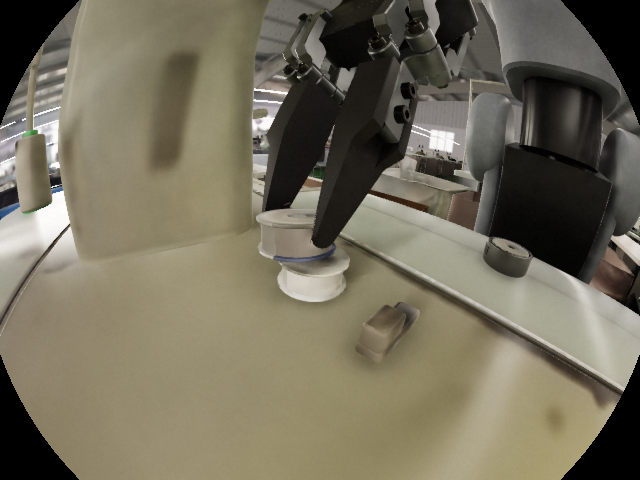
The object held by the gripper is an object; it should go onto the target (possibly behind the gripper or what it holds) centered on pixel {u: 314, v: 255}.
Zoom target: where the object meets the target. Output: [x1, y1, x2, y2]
[190, 150, 400, 360]
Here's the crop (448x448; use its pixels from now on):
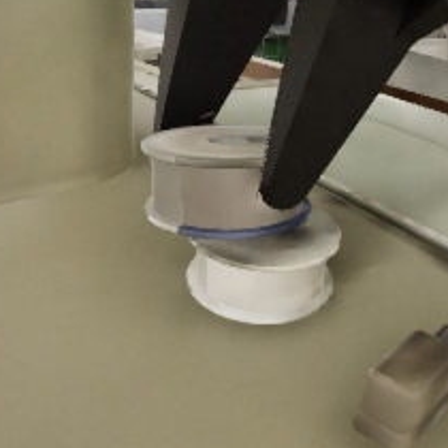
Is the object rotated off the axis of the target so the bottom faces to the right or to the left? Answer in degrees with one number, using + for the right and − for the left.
3
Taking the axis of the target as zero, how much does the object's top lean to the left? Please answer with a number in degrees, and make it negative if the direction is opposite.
3
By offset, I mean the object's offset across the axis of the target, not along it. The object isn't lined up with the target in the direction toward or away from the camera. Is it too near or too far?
Too near
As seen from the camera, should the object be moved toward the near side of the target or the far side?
far
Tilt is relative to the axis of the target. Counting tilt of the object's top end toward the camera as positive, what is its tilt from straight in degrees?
-6°
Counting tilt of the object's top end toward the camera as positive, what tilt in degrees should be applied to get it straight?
6°
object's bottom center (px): [227, 208]
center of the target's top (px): [264, 224]
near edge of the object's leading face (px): [222, 240]
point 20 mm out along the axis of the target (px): [273, 105]
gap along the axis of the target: 4 mm
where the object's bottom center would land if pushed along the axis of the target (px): [226, 232]
